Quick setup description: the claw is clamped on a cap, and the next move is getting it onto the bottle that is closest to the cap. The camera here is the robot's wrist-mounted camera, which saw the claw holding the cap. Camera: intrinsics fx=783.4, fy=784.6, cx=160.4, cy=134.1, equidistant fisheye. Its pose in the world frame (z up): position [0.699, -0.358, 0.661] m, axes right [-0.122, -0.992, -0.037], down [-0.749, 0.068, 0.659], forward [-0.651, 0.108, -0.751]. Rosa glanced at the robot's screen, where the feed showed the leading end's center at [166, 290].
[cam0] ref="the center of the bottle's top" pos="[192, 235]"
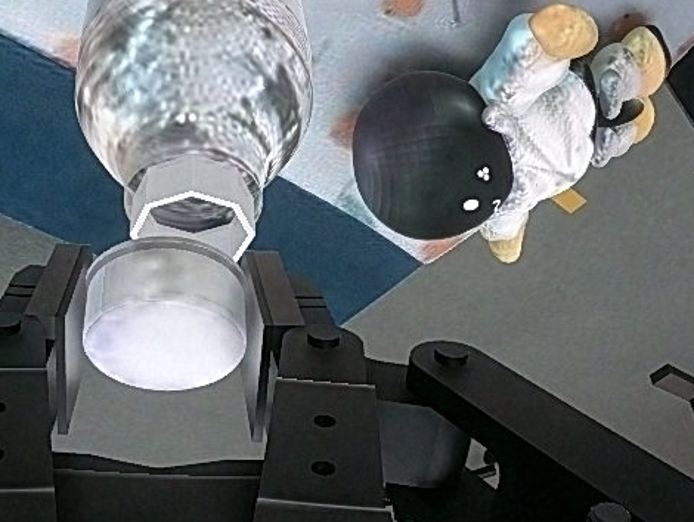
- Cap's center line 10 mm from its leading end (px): [164, 332]
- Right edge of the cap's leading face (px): [247, 292]
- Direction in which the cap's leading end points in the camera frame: [0.03, -0.64, 0.77]
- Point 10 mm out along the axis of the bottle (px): [191, 273]
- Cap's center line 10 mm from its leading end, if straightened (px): [164, 333]
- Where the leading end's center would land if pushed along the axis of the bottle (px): [168, 232]
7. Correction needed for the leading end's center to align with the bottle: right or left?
Right
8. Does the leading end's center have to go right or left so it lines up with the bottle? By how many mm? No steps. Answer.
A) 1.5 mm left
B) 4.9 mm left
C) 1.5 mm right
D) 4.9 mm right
D
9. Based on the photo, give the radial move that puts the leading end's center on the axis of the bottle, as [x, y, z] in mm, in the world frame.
[-1.5, -4.8, 0.0]
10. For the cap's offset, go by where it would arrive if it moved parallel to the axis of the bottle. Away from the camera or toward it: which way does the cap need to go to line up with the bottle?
away
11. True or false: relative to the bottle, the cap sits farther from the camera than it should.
False
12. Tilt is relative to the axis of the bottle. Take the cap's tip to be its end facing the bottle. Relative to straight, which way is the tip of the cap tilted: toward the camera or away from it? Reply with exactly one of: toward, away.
away
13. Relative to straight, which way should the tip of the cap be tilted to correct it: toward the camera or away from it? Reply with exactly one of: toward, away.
toward
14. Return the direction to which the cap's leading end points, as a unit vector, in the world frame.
[-0.03, 0.01, -1.00]
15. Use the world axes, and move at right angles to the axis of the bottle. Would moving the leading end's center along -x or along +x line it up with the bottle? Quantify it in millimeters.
1.5 mm -x
